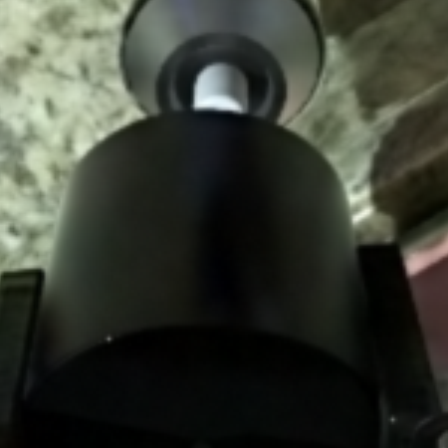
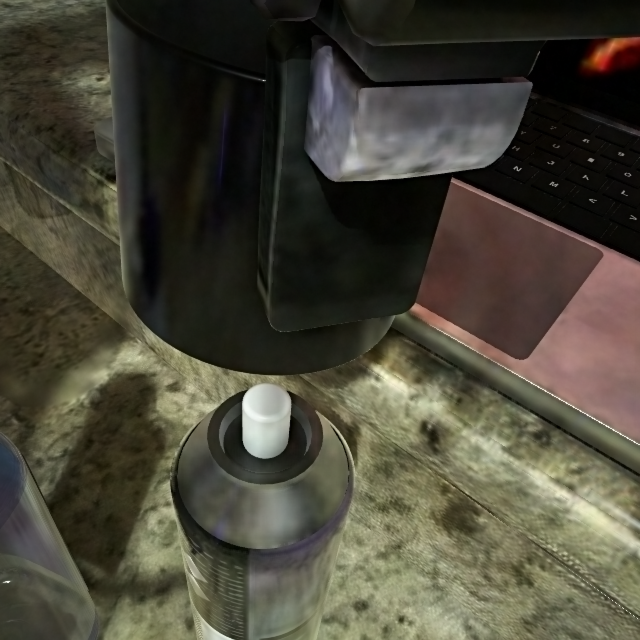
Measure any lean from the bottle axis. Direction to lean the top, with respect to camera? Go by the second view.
Toward the camera.
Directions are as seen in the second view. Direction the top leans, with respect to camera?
Away from the camera.
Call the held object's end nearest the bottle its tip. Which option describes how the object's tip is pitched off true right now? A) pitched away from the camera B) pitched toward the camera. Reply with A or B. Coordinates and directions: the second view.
B
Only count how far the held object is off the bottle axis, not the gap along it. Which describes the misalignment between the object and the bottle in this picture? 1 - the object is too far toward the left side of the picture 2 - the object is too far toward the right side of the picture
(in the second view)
1
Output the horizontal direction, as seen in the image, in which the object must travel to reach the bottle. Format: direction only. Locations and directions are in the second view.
right
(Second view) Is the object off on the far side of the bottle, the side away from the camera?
No
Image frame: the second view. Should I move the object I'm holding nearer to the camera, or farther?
I should move it farther.
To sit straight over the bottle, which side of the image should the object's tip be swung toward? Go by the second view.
Right
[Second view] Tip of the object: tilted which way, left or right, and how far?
4.9° to the left
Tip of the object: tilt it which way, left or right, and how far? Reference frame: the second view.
4.9° to the right
